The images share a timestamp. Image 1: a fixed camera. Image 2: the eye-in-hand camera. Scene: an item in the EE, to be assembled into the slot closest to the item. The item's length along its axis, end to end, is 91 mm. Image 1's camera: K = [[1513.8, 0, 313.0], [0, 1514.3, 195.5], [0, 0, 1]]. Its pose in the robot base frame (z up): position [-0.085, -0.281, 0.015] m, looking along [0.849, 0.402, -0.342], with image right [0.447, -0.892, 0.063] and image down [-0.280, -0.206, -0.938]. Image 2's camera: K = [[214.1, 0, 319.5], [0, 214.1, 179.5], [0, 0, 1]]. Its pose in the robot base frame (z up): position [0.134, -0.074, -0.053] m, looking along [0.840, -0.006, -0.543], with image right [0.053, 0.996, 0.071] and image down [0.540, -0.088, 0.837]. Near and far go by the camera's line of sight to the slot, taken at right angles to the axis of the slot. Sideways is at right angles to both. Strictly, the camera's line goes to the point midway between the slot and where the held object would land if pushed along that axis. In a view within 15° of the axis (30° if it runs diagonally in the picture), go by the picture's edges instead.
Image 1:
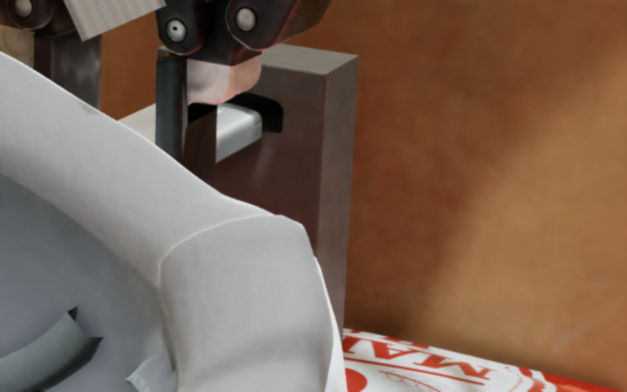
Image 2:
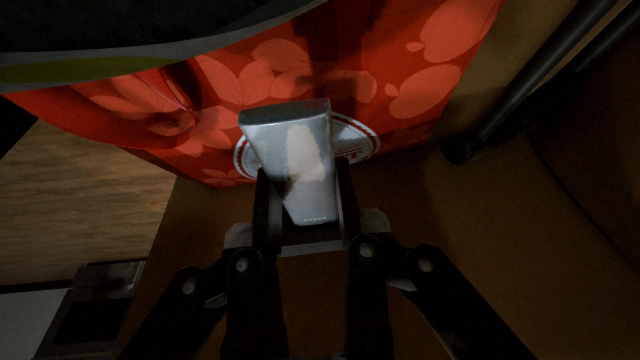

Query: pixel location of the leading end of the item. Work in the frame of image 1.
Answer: (213, 116)

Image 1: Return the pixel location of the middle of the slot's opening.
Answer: (231, 108)

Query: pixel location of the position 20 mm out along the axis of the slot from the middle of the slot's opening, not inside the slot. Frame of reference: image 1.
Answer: (198, 126)

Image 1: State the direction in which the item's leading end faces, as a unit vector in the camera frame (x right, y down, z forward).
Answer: [0.40, -0.28, 0.87]

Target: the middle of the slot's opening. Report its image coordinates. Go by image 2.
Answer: (309, 223)

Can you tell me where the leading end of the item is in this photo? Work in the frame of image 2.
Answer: (315, 217)

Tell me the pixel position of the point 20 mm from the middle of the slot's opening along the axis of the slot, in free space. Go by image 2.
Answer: (304, 211)

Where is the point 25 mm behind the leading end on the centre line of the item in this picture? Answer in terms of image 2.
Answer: (311, 201)

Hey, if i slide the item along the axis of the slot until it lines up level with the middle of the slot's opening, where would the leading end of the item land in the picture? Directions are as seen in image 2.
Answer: (316, 218)

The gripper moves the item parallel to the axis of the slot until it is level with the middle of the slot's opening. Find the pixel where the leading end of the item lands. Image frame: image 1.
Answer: (216, 115)

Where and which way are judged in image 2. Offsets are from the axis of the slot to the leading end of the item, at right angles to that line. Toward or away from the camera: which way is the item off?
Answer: Away from the camera

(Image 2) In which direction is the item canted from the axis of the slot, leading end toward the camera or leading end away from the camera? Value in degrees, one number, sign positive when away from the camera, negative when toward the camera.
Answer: 1

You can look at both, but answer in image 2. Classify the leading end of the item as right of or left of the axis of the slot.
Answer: right

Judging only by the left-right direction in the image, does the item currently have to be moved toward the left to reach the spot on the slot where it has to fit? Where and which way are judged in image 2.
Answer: Yes

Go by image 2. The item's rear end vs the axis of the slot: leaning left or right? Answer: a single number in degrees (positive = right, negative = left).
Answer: 1

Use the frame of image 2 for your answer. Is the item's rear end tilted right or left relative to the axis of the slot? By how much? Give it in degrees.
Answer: right, 1 deg

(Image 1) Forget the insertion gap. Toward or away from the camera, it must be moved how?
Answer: Toward the camera
